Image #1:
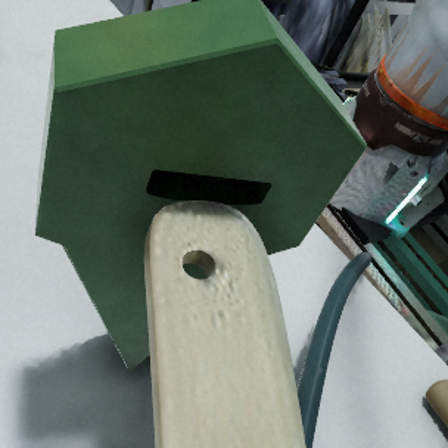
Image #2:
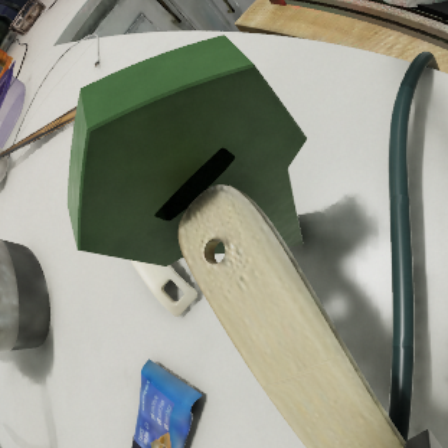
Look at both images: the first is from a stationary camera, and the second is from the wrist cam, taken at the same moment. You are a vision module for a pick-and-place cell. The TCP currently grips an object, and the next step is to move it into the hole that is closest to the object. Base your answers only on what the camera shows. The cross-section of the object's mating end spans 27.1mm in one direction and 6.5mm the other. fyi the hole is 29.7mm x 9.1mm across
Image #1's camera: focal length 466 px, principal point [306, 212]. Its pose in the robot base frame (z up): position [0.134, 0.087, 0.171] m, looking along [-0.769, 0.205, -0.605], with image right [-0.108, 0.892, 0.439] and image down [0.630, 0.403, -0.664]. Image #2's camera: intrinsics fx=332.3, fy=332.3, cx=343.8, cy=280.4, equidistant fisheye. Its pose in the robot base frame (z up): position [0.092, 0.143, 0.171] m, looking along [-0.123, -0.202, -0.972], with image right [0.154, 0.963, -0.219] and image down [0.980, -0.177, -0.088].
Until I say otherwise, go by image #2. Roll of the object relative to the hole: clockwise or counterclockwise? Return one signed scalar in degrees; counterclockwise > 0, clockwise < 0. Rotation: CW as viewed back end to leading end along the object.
1

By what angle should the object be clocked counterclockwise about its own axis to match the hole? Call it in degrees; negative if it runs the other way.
-1

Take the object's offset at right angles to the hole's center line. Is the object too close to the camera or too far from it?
Too far

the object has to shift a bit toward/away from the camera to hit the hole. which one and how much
toward, 4.1 mm

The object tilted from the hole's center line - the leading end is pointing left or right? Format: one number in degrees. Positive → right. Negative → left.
0

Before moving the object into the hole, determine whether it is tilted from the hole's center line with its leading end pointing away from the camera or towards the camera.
towards

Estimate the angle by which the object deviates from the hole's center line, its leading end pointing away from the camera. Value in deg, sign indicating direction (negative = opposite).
-6

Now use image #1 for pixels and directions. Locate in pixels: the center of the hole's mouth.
[211, 190]

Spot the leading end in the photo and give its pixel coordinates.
[201, 206]

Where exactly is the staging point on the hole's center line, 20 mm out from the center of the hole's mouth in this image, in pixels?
[228, 256]

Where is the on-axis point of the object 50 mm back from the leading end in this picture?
[231, 425]

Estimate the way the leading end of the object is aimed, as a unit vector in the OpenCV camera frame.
[-0.23, -0.81, 0.55]

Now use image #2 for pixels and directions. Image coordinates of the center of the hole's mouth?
[194, 186]

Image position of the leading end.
[201, 198]

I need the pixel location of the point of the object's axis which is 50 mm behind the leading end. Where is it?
[287, 339]

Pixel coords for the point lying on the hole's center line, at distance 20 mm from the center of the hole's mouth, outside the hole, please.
[222, 236]

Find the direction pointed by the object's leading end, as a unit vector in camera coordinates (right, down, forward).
[-0.57, -0.82, 0.10]

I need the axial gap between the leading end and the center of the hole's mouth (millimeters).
2.0 mm

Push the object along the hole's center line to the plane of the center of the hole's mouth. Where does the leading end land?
[198, 194]

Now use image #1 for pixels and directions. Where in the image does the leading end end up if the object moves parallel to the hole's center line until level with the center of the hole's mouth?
[200, 200]

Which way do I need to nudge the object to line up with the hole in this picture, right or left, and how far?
Right, 3.1 mm

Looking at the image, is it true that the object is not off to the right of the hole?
Yes
